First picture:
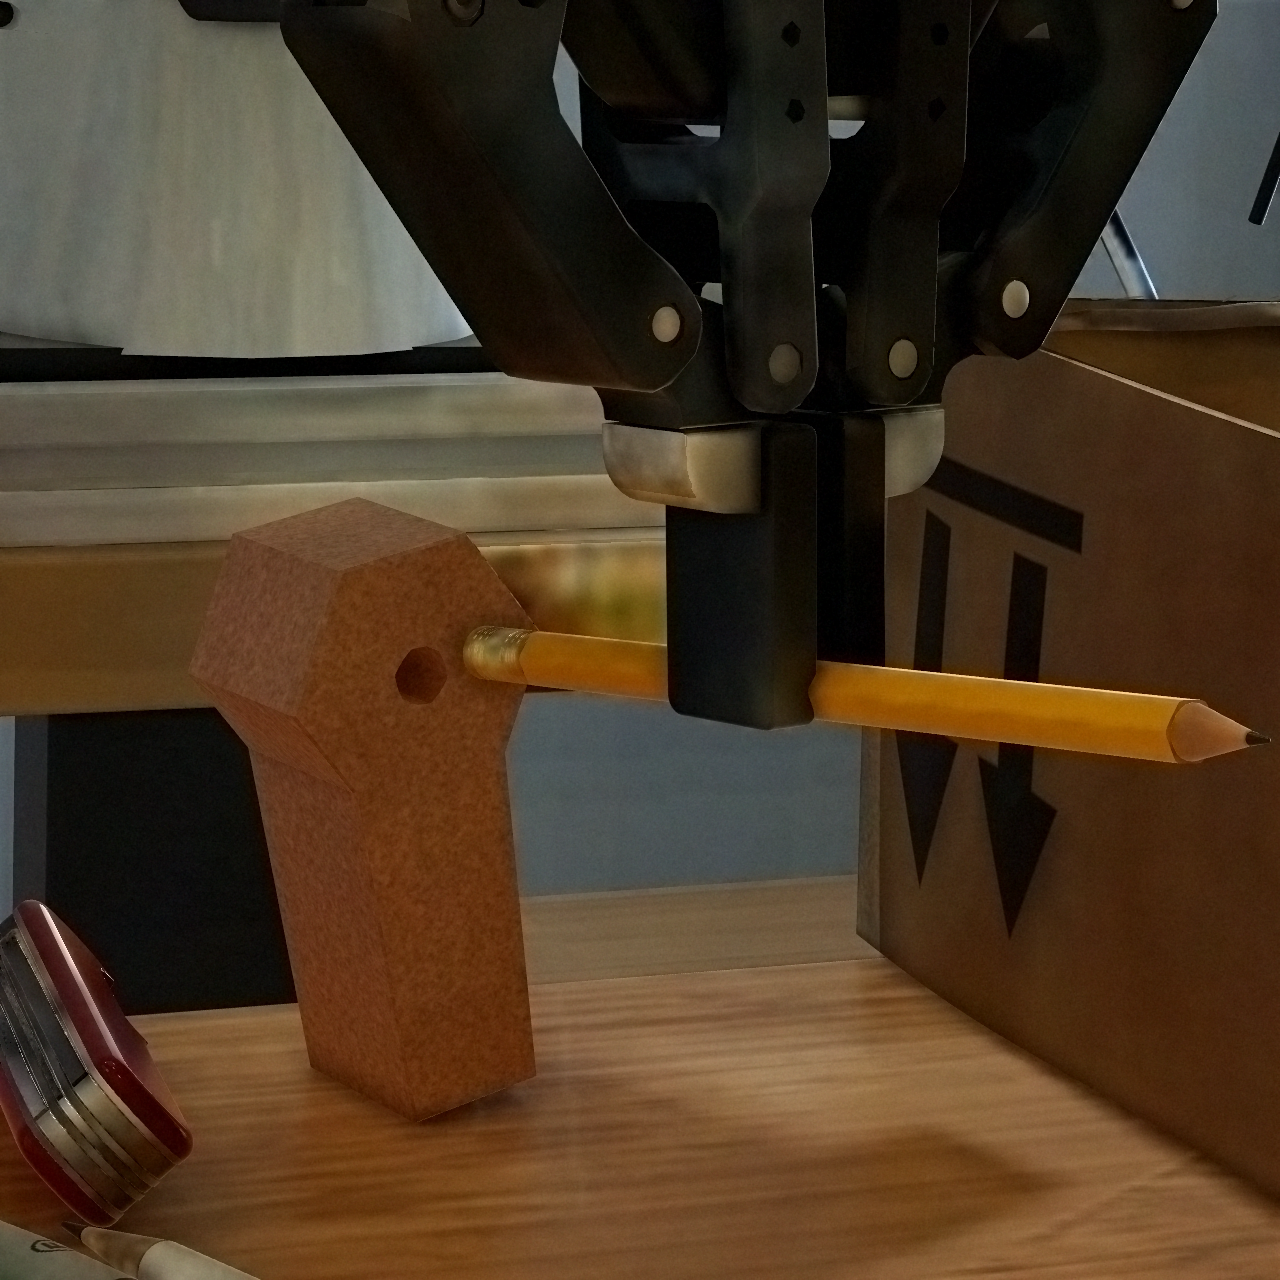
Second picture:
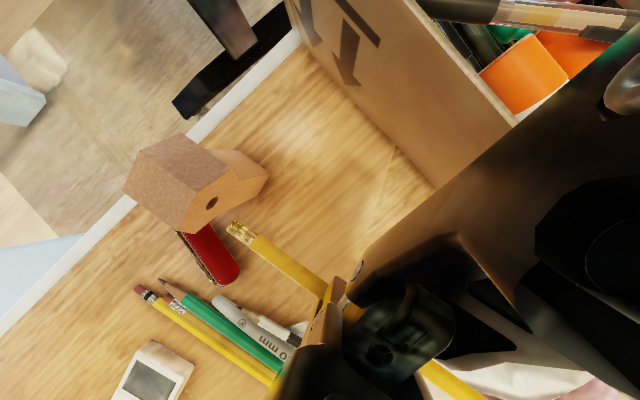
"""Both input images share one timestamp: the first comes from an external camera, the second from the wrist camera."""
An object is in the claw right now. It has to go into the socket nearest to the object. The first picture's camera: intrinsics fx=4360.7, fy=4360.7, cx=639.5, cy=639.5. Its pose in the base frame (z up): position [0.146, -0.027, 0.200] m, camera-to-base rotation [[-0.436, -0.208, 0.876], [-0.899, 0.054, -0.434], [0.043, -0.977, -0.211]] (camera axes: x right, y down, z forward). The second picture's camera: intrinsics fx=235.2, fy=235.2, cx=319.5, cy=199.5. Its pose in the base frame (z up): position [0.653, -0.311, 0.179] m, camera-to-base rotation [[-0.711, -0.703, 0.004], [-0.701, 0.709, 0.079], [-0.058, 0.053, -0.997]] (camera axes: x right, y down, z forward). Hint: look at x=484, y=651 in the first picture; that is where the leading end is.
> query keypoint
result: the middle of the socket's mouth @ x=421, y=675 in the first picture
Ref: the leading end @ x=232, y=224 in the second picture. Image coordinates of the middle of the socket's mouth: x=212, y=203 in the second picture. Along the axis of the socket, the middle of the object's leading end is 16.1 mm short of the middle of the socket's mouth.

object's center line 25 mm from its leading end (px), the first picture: x=595, y=663
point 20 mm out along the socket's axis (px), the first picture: x=499, y=705
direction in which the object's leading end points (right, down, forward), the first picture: [-0.61, -0.06, 0.79]
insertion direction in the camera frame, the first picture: [-0.57, -0.20, 0.80]
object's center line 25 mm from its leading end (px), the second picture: x=274, y=255
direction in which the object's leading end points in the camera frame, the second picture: [-0.82, -0.55, 0.15]
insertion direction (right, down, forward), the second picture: [-0.81, -0.58, 0.02]
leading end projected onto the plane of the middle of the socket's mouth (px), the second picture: x=204, y=204
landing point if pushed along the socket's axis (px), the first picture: x=421, y=627
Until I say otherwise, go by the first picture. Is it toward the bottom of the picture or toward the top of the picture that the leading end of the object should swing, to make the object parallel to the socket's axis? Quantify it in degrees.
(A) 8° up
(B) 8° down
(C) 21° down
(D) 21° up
A
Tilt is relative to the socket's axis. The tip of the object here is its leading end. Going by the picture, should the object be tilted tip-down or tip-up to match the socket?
tip-up
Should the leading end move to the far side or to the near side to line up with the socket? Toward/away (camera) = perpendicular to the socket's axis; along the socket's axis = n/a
far side
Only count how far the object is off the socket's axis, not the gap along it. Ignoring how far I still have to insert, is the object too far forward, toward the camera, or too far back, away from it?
It's too far forward.
